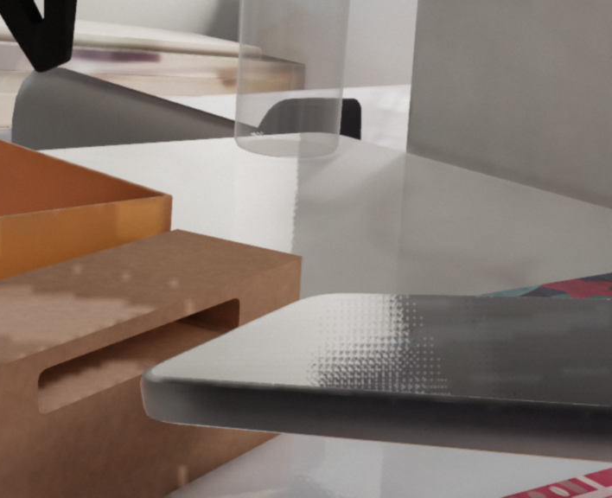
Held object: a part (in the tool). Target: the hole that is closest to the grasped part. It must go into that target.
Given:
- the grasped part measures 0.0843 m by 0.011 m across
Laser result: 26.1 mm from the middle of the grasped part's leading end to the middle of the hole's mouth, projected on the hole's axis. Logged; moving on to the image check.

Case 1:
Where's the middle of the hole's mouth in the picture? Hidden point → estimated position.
(148, 351)
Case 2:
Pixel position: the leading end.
(227, 350)
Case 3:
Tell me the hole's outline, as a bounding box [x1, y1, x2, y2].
[37, 300, 239, 410]
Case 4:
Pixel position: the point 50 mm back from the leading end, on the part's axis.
(397, 358)
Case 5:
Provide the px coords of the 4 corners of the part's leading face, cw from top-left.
(135, 371), (300, 297), (305, 332), (141, 412)
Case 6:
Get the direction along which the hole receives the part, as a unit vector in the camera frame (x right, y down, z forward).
[-0.83, -0.18, 0.52]
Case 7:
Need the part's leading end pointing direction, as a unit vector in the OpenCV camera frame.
[-0.82, 0.00, 0.57]
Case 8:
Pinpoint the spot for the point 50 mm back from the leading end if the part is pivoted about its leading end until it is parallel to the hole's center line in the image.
(398, 396)
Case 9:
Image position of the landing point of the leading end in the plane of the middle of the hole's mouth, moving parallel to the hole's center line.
(147, 328)
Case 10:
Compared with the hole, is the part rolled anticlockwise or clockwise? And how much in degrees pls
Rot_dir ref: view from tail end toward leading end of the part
Anticlockwise, 2 deg
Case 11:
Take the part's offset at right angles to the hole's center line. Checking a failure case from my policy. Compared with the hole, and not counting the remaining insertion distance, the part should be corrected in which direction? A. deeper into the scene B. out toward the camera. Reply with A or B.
A
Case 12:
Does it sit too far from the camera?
No.
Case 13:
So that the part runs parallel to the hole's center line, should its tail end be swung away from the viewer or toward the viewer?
Away
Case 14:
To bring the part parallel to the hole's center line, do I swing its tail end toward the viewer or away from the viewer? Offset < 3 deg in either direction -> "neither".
Away
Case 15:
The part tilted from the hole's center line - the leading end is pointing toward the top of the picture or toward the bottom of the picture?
Down
